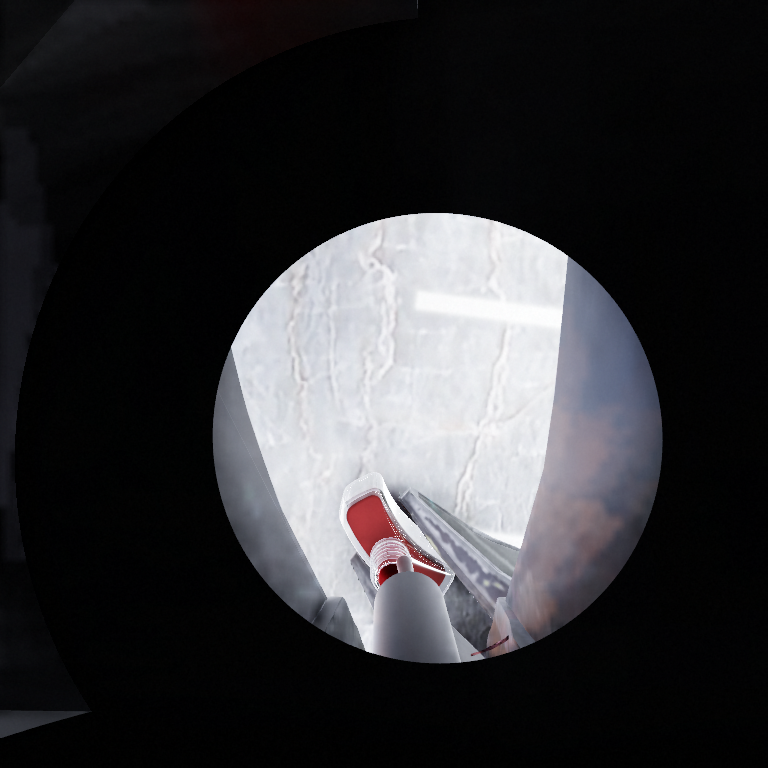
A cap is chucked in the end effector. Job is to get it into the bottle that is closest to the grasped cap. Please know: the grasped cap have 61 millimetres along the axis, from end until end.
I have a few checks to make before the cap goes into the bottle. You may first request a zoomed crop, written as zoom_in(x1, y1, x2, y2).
zoom_in(350, 500, 470, 620)
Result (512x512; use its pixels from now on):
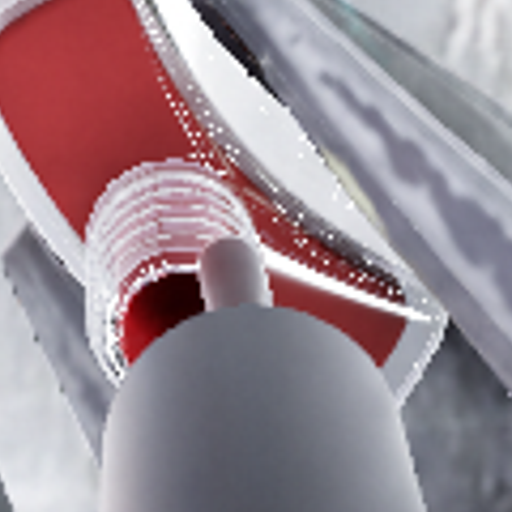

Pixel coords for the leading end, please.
[229, 259]

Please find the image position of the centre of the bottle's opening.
[180, 331]

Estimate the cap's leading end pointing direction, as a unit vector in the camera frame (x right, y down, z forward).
[0.00, -0.02, 1.00]

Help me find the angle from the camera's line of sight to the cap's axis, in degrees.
21.4

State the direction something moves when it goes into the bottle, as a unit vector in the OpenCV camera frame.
[0.00, -0.05, 1.00]

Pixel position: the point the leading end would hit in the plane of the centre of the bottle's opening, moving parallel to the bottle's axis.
[228, 251]

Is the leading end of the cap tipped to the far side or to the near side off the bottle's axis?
far side

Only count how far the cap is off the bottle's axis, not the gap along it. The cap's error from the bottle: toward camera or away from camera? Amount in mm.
Toward camera, 4.9 mm.

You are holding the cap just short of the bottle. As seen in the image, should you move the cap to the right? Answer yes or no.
No

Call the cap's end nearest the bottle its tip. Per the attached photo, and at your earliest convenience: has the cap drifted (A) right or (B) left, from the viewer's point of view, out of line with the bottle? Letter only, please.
A
